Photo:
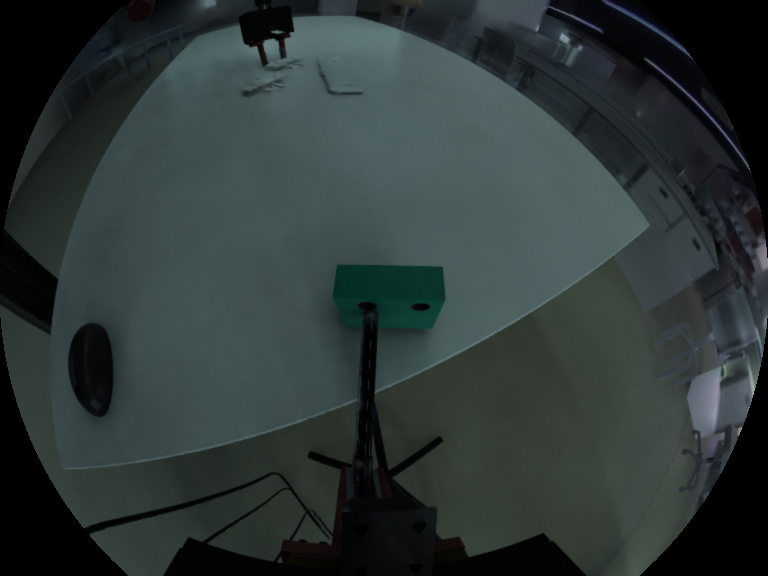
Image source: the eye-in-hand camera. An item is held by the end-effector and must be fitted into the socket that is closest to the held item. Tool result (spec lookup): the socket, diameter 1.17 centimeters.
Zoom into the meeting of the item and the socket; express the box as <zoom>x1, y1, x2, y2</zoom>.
<zoom>320, 270, 420, 370</zoom>
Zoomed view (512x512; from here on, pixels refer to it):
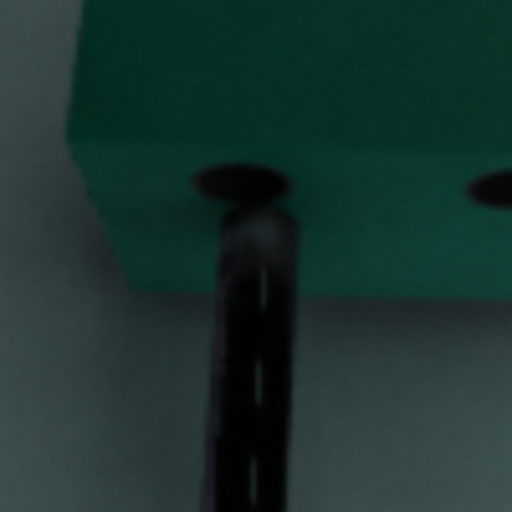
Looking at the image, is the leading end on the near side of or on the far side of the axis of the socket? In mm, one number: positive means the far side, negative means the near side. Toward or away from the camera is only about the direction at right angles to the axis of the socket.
8.6
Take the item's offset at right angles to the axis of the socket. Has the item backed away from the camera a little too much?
Yes
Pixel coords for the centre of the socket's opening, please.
(242, 184)
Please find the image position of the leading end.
(260, 215)
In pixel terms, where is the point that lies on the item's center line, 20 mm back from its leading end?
(251, 357)
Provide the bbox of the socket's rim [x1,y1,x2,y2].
[197, 165, 287, 202]
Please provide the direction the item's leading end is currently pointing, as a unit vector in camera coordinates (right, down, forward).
[0.04, -0.89, 0.45]
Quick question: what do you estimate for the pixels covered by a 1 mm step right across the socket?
7.7
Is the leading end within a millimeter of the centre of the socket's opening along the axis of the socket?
yes
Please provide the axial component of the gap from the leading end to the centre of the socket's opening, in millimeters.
0.8
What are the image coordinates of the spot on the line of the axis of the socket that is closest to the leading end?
(242, 189)
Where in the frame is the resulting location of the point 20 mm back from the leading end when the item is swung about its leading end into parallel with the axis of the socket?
(253, 357)
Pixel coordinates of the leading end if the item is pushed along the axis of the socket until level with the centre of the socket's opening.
(261, 210)
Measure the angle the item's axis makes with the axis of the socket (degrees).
1
